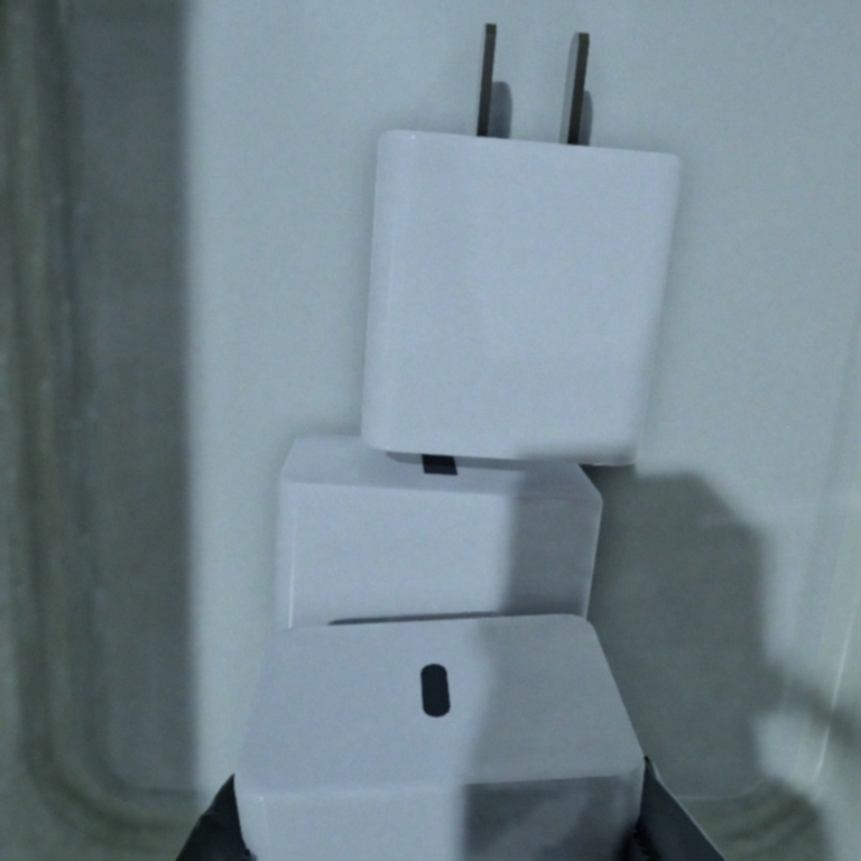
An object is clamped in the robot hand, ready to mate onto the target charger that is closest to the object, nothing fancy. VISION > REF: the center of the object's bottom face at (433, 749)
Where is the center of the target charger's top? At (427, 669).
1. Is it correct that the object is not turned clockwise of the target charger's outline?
Yes
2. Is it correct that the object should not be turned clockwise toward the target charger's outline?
No
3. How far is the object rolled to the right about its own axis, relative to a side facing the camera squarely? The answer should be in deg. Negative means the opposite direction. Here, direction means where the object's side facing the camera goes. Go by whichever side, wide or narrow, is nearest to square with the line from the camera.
2
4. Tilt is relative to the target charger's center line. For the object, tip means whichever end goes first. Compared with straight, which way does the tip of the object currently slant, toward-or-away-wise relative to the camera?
Toward the camera
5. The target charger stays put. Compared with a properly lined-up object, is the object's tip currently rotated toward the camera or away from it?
The tip is rotated 8° toward the camera.
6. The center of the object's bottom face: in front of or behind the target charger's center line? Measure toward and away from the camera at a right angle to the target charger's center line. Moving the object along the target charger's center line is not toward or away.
Behind
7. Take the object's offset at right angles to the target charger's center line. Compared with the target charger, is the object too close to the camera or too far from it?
Too far
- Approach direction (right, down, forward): [-0.04, -0.25, 0.97]
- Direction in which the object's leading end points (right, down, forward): [-0.05, -0.38, 0.92]
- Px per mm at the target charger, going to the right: 6.7
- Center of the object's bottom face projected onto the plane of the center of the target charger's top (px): (428, 692)
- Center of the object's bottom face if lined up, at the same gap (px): (432, 724)
